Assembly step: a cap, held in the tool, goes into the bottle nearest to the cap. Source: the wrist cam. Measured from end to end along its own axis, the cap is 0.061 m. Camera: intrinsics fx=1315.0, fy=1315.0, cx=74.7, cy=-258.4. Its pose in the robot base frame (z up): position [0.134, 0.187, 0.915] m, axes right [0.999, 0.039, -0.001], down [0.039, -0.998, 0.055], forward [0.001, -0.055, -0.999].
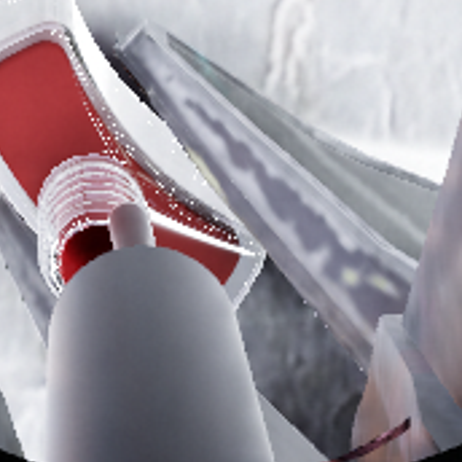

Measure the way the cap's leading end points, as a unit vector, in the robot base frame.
[0.00, -0.03, -1.00]

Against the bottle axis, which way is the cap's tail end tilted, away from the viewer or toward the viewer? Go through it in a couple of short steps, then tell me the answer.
If it were straight, the cap would be seen about 23° from end-on
It's seen about 21° from end-on
Its tail end leans 23 - 21 = 2° toward the viewer, so its leading end points away from the viewer
So: toward

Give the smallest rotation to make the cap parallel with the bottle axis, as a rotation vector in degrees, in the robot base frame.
[2, 0, 0]

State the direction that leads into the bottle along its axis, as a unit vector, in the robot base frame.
[0.00, 0.00, -1.00]

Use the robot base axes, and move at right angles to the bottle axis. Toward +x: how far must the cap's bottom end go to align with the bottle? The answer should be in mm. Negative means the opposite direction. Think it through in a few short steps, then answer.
Move to the right ≈ -3.3 mm, along [0.99, 0.10, 0.00]
Move away from the viewer ≈ 4.9 mm, along [0.10, -0.99, 0.00]
x: -3.3 × 0.99 + 4.9 × 0.1 = -2.8 mm
So: -2.8

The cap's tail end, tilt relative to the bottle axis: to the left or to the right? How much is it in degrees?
0°

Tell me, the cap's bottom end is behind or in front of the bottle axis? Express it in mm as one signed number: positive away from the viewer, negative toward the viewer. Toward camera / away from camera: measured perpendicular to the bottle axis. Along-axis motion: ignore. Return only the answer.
-4.9

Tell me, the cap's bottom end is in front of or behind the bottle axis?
in front

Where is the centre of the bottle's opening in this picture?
(97, 262)

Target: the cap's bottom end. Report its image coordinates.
(128, 217)

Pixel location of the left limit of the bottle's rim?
(60, 264)

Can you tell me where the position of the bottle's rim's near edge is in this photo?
(95, 226)

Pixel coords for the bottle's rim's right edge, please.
(134, 260)

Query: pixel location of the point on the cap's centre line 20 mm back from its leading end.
(138, 309)

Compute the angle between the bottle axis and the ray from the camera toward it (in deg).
25

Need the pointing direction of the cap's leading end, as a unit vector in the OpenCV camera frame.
[0.00, -0.02, 1.00]

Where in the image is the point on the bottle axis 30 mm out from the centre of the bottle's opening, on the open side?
(103, 438)

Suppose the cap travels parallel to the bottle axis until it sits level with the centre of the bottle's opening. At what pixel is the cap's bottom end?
(127, 212)

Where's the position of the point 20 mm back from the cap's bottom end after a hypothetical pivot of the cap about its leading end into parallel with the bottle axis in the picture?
(137, 316)
